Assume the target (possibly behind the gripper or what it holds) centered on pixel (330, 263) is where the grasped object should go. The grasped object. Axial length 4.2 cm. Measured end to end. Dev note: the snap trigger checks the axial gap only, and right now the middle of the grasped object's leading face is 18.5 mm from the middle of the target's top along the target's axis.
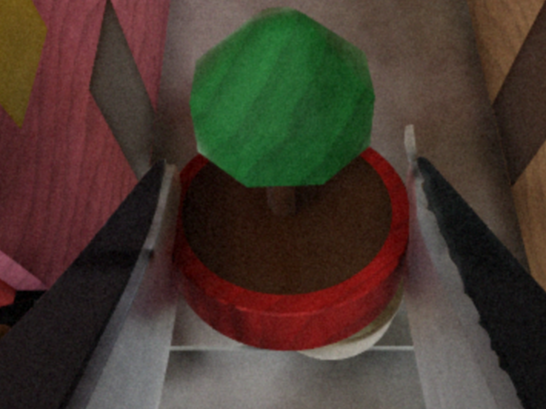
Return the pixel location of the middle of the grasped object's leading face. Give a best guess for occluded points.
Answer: (287,243)
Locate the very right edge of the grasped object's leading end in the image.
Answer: (404,248)
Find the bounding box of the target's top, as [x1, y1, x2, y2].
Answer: [256, 195, 406, 340]
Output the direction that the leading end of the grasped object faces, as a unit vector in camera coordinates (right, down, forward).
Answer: [0.06, 0.72, 0.69]
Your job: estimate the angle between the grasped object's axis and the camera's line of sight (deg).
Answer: 36.9°
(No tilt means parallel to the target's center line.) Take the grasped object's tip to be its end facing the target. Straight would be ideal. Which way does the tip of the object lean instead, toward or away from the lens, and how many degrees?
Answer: Toward the lens, 15.9°
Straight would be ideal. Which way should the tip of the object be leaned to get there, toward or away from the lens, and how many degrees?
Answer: Away from the lens, 15.9°
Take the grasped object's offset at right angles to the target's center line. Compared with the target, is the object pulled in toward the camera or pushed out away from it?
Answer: Pulled in
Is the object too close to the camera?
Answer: Yes.
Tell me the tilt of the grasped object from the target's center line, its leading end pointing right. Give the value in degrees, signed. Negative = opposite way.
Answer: 1.1
